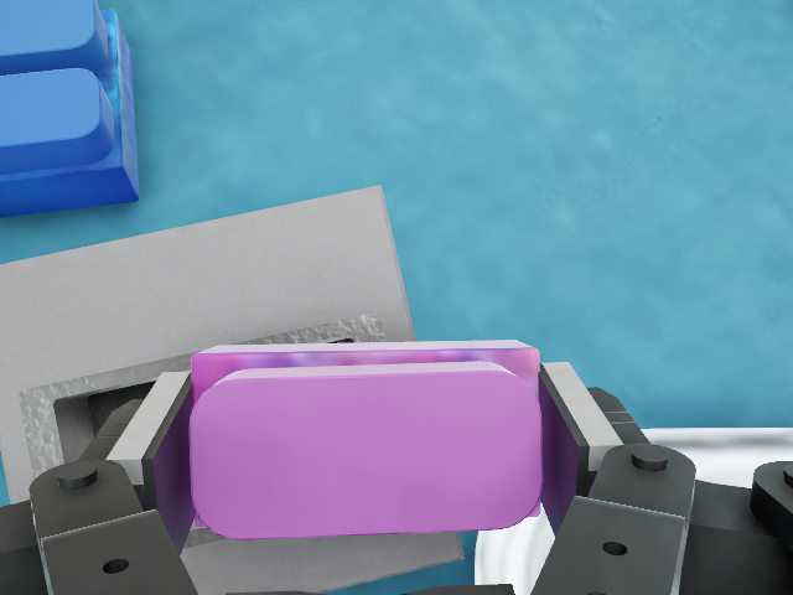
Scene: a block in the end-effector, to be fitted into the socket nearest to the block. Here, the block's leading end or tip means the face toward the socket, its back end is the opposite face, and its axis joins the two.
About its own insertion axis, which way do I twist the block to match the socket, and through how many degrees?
Counterclockwise, through 11 degrees.

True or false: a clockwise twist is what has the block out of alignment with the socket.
True

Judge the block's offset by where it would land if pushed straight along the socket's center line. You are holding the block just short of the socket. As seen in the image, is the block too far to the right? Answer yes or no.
Yes

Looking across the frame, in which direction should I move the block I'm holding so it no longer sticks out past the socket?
To the left.

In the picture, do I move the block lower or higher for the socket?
Move it lower in the picture.

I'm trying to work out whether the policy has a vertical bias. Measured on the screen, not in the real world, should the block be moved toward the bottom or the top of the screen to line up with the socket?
Bottom

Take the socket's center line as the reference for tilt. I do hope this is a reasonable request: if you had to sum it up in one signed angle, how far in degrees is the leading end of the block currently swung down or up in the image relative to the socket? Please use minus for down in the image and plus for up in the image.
+5°

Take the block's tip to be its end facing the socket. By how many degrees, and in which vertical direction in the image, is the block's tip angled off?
5° up

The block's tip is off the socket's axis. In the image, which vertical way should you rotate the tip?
Down
